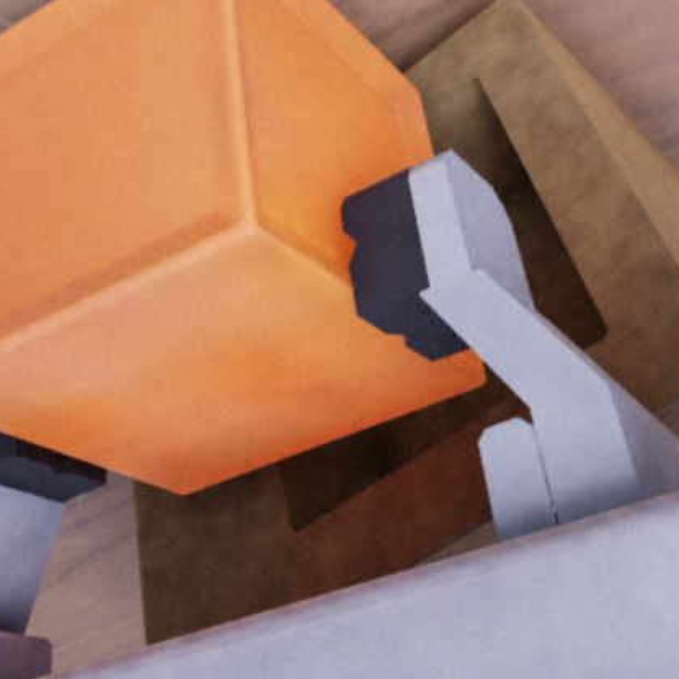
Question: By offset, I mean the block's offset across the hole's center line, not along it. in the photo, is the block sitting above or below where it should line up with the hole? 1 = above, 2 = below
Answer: 2
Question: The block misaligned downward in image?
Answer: Yes
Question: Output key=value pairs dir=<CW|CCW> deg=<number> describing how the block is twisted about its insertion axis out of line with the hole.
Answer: dir=CW deg=10
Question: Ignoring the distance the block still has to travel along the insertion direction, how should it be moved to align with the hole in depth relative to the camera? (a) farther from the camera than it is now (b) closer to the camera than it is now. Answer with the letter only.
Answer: b
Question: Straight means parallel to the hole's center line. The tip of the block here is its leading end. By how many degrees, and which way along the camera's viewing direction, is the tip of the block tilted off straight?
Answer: 7° away from the camera
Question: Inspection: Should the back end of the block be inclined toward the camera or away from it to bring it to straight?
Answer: The back end should be inclined 7° away from the camera.
